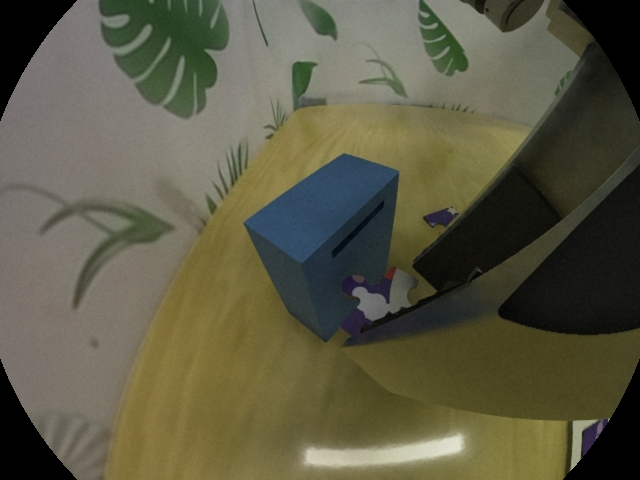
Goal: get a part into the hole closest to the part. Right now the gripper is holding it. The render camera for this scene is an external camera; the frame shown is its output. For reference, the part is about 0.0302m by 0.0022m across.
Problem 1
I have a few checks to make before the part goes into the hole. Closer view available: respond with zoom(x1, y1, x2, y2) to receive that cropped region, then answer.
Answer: zoom(200, 140, 460, 400)
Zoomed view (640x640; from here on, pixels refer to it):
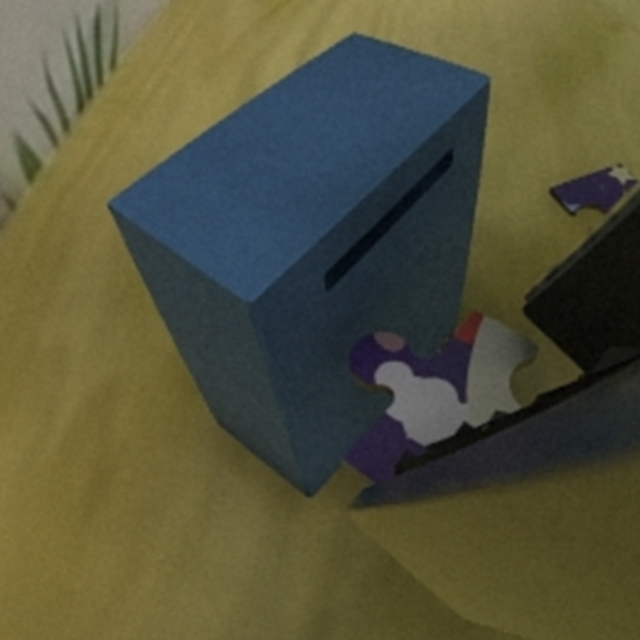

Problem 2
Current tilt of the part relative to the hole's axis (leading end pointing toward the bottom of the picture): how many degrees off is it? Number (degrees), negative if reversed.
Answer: 0.7

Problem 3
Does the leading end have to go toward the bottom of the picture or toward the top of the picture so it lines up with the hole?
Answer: Up

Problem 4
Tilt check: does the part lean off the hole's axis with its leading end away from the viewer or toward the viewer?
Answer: Away

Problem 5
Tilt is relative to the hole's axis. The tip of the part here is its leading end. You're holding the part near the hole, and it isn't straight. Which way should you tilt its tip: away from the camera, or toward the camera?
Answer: toward

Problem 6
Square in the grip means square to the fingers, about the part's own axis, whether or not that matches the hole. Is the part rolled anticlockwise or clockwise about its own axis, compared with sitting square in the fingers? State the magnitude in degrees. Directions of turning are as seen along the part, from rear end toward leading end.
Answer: Clockwise, 0.1°

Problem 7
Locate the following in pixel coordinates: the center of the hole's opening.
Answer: [396, 212]

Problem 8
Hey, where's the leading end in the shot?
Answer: [356, 346]

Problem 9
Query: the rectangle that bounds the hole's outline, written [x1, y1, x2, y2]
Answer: [323, 145, 454, 293]

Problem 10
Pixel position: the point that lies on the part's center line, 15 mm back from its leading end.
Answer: [441, 399]

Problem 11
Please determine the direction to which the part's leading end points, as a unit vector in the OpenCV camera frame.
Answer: [-0.71, -0.40, 0.58]

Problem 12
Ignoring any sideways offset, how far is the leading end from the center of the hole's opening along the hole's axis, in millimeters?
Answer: 3.2 mm

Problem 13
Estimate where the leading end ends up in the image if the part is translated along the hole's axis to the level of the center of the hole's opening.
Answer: [339, 335]

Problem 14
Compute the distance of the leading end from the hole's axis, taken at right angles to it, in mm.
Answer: 19.8 mm
